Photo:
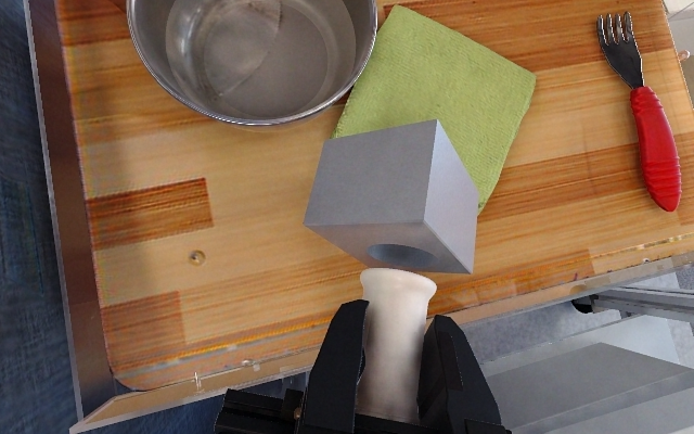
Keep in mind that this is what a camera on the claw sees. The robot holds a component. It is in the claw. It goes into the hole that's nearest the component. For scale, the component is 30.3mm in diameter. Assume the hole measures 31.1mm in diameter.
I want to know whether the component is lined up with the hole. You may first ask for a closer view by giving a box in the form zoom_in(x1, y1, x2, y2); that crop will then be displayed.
zoom_in(180, 124, 490, 434)
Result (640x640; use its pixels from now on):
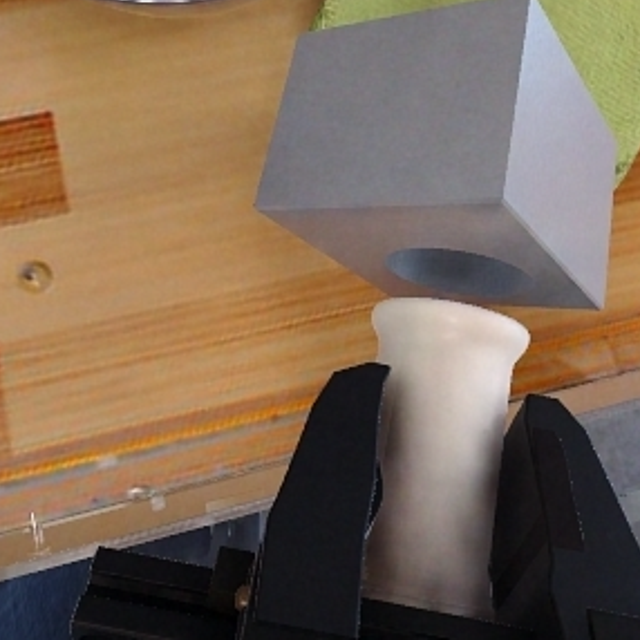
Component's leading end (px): (450, 319)
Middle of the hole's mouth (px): (457, 274)
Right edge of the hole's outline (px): (533, 286)
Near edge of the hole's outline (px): (461, 251)
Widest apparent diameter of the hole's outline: 151 px
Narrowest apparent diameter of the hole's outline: 43 px
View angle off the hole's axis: 73°
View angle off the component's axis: 77°
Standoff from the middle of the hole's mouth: 1.16 cm
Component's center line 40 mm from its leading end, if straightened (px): (416, 541)
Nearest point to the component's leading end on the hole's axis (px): (449, 328)
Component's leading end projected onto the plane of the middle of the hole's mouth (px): (459, 262)
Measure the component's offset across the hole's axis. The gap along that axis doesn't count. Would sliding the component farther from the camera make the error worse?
No
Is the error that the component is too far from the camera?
No
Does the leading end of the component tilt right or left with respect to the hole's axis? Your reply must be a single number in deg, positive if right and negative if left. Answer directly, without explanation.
0
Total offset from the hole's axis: 0.79 cm
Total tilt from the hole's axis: 0°
